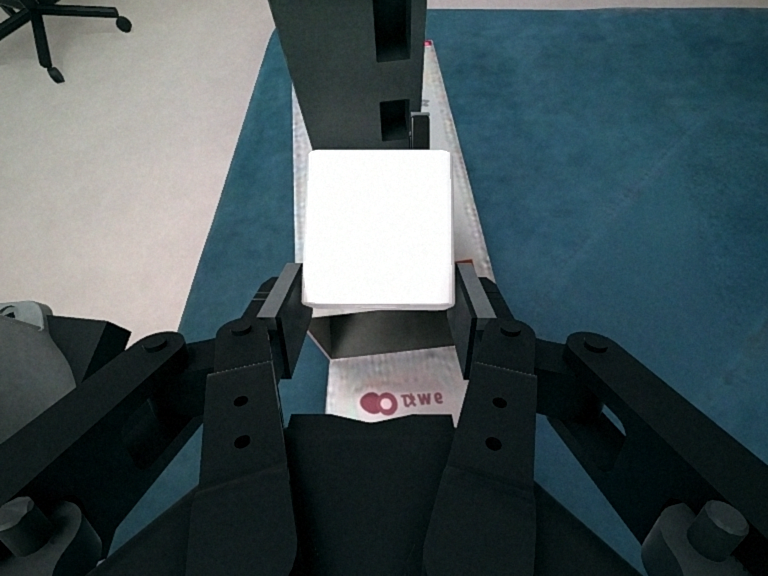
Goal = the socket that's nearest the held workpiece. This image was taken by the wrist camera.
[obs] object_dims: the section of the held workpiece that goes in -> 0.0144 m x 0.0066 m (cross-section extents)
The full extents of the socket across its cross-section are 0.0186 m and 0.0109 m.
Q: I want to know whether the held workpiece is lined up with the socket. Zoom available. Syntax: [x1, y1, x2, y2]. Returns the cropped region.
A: [290, 40, 530, 280]
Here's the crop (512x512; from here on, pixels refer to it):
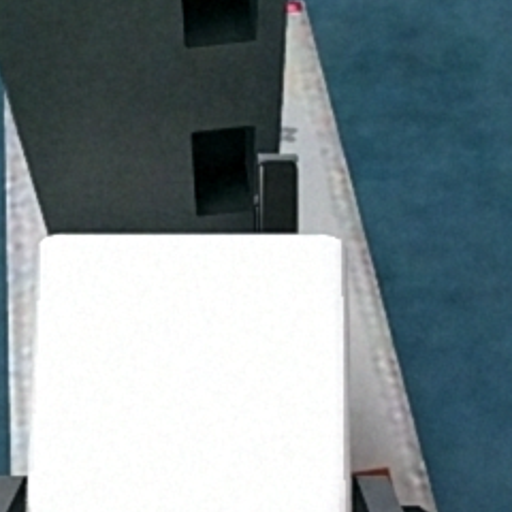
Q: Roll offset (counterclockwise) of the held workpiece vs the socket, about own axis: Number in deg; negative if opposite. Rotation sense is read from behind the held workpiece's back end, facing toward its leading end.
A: -1
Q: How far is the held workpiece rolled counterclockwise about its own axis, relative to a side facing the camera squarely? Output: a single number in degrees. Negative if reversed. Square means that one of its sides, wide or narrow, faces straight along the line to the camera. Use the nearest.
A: -4
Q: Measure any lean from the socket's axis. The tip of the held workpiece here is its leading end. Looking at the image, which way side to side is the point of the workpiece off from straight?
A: Right
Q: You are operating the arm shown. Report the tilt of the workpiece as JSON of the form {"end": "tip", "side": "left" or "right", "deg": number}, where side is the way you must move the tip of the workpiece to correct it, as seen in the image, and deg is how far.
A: {"end": "tip", "side": "left", "deg": 9}
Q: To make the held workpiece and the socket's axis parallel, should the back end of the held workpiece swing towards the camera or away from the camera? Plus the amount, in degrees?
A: Towards, 16 degrees
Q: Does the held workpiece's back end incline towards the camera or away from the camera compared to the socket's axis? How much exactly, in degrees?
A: Away, 16 degrees
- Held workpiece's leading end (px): (275, 176)
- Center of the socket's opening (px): (223, 173)
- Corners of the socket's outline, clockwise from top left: (190, 132), (255, 124), (253, 210), (196, 217)
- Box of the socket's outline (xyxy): [190, 124, 255, 217]
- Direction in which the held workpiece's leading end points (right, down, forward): [0.01, -0.99, 0.12]
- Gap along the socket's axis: 3 mm
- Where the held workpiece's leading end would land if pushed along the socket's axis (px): (272, 162)
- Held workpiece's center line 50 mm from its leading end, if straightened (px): (321, 422)
